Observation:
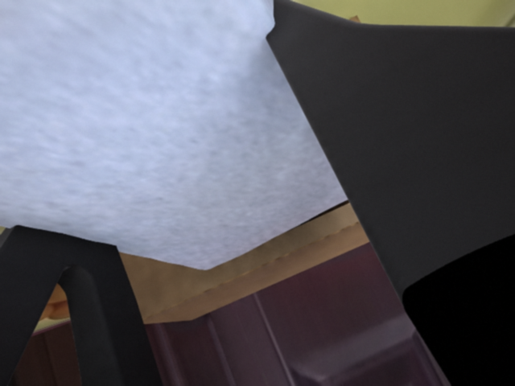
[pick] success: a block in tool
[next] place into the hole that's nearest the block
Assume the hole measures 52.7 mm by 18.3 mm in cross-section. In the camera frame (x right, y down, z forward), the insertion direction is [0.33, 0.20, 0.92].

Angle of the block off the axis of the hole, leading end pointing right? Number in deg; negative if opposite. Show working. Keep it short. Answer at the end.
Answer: Leading end at [282, 201]
50 mm back along its center line: [159, 127]
If it were straight, that would be at [189, 139]
The difference has a component of 31.7 px left
At about 5.85 px/mm, that's 31.7 / 5.85 = 5.4 mm
Its rear end leans asin(5.4 / 50) = 6° that way, so its leading end points right
=> 6
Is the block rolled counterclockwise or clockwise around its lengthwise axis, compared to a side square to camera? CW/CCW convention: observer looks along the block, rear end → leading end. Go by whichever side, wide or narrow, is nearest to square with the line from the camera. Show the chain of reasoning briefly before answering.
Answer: Across its leading end, its midline runs from [198, 244] to [377, 151]
Square to the camera, that would run from [229, 290] to [335, 111]
So it's rolled about 35° clockwise
=> clockwise
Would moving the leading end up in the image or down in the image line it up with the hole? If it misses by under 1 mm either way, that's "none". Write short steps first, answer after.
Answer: Leading end at [282, 201], hole at [296, 192]
Gap along the axis ≈ 16.0 mm
Pushed straight in, it lands at [298, 211]
Its miss has a component of 19.6 px down in the image
Scale that way ≈ 3.55 px/mm
Offset = 19.6 / 3.55 = 5.5 mm
=> up
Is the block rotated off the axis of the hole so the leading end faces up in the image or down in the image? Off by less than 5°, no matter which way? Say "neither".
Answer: neither
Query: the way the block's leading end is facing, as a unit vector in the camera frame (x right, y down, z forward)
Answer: [0.43, 0.24, 0.87]
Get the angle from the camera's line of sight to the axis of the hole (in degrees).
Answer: 19°
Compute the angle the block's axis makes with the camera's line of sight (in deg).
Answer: 27°
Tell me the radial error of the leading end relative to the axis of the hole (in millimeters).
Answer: 5.6 mm
